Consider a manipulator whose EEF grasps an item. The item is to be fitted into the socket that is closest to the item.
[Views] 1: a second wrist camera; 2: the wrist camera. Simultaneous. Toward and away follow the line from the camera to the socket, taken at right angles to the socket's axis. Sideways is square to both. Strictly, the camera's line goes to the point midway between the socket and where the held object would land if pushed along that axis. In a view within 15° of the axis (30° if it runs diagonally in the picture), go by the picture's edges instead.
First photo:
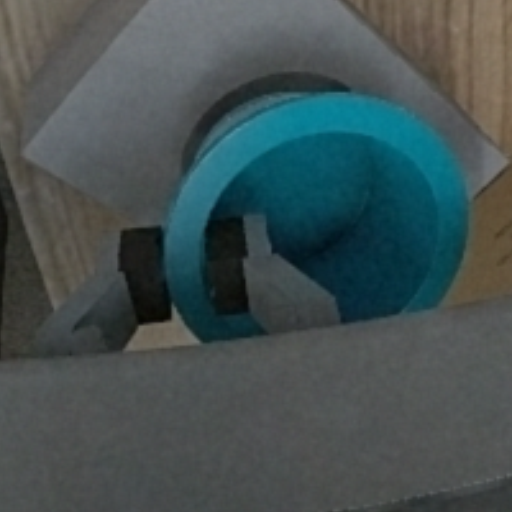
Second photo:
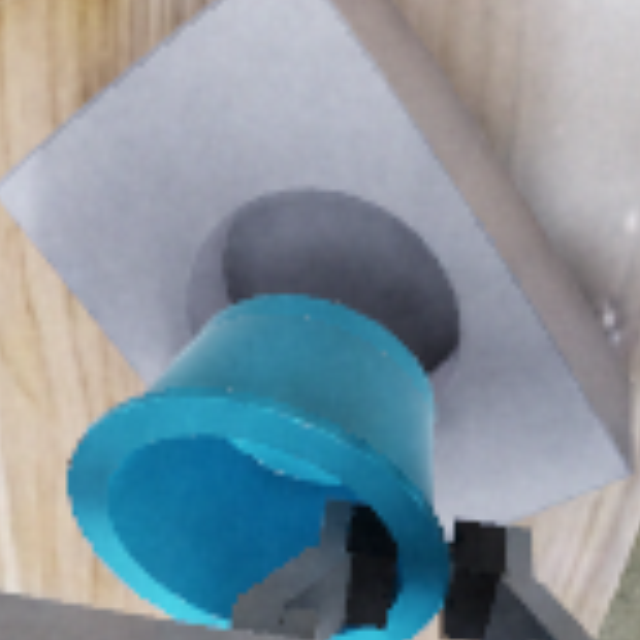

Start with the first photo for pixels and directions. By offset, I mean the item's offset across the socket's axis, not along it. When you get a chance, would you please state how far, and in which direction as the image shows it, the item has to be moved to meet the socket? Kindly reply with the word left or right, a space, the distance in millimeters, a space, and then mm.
right 1.8 mm
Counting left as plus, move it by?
-1.8 mm
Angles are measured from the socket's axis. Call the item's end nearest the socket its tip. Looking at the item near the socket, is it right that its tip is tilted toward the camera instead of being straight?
No
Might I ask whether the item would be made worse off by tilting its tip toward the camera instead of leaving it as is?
No
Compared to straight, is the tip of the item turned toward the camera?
No
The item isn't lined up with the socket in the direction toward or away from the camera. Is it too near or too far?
Too near
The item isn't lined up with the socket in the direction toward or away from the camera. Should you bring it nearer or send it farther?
Farther
